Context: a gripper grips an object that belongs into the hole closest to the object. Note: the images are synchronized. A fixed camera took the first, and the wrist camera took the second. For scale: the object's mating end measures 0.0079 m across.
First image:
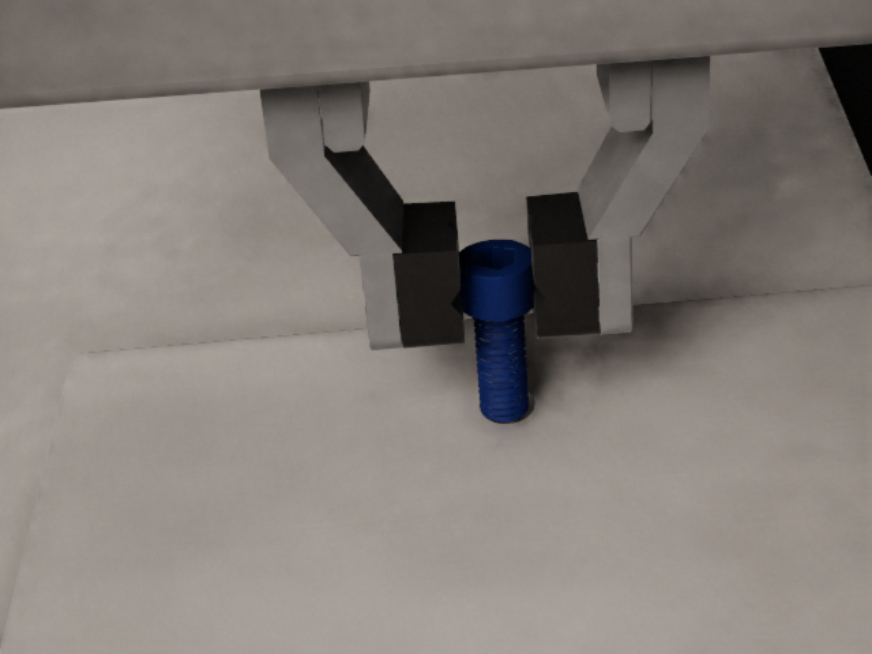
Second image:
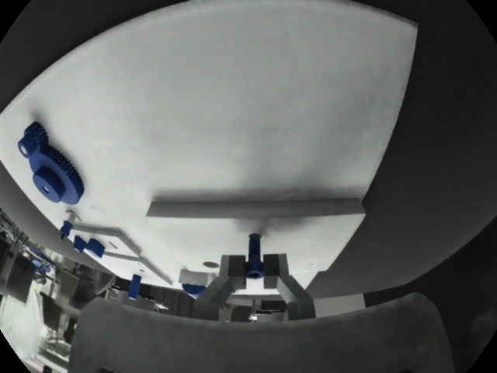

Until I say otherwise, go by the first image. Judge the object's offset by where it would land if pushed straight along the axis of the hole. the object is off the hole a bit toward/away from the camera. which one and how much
toward, 2.5 mm
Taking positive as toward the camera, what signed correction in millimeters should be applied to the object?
-2.5 mm
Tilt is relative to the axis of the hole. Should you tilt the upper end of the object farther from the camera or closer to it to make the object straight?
closer
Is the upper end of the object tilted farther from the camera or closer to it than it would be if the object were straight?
farther
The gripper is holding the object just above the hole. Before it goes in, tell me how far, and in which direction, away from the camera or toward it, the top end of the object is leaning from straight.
9 degrees, away from the camera
